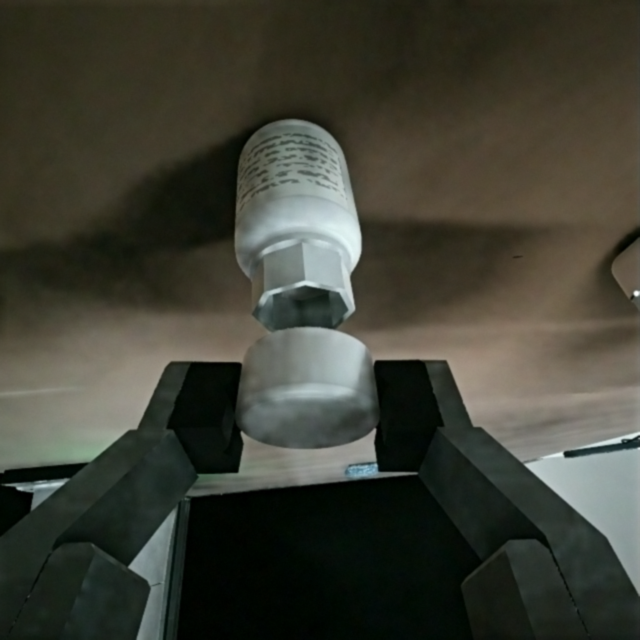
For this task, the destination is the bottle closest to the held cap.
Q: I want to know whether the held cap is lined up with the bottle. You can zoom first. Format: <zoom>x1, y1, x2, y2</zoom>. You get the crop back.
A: <zoom>220, 220, 480, 480</zoom>
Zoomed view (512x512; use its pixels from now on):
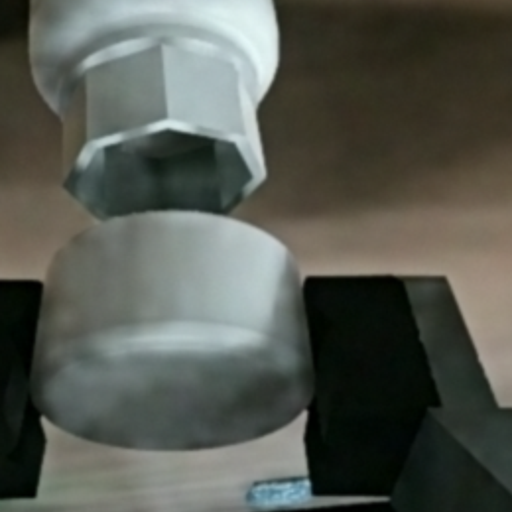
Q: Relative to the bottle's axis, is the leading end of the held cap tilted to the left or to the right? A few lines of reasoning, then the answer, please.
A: Leading end at (173, 287)
10 mm back along its center line: (173, 367)
If it were straight, that would be at (180, 372)
The difference has a component of 6.3 px to the left
At about 9.25 px/mm, that's 6.3 / 9.25 = 0.7 mm
Its back end leans asin(0.7 / 10) = 4° that way, so its leading end points to the right
=> right
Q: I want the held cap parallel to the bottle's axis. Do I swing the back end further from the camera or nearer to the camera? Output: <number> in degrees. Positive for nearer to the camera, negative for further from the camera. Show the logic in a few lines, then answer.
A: If it were straight, the held cap would be seen about 67° from end-on
It's seen about 58° from end-on
Its back end leans 67 - 58 = 9° nearer to the camera, so its leading end points further from the camera
=> -9
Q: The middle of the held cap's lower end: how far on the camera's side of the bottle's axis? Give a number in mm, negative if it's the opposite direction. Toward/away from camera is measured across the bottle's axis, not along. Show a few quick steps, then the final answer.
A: Leading end at (173, 287), bottle at (165, 181)
Gap along the axis ≈ 11.7 mm
Pushed straight on, it lands at (166, 201)
Its miss has a component of 19.8 px further from the camera
Scale that way ≈ 4.19 px/mm
Offset = 19.8 / 4.19 = 4.7 mm
=> -4.7
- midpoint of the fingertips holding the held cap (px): (175, 303)
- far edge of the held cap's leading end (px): (177, 346)
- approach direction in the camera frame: [-0.09, -0.86, 0.50]
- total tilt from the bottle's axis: 10 degrees
